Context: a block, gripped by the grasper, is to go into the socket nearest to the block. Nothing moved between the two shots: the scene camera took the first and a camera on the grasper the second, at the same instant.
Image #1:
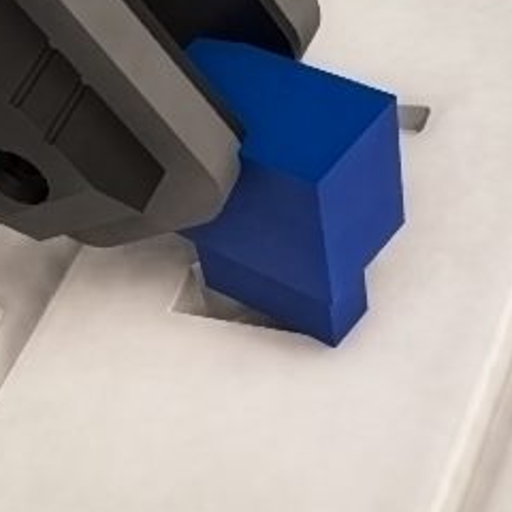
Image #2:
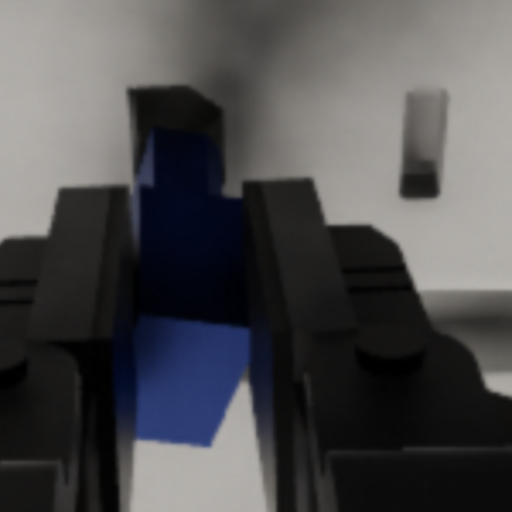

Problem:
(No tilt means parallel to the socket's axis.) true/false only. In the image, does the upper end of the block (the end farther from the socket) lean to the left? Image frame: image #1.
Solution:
false

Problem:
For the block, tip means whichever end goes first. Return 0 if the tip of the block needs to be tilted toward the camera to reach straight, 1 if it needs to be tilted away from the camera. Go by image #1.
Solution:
0

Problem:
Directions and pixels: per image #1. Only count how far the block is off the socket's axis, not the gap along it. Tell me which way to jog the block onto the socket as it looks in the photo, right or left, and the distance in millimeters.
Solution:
Left, 3 millimeters

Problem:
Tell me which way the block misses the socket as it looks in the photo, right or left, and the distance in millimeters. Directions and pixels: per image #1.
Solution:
Right, 3 millimeters

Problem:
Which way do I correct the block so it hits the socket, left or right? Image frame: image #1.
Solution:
left

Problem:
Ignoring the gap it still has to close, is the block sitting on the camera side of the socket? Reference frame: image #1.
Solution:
Yes

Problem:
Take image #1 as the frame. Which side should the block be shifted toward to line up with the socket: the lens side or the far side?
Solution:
the far side

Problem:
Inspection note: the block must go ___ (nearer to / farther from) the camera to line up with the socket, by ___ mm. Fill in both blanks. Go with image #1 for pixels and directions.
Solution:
Farther from, 3 mm
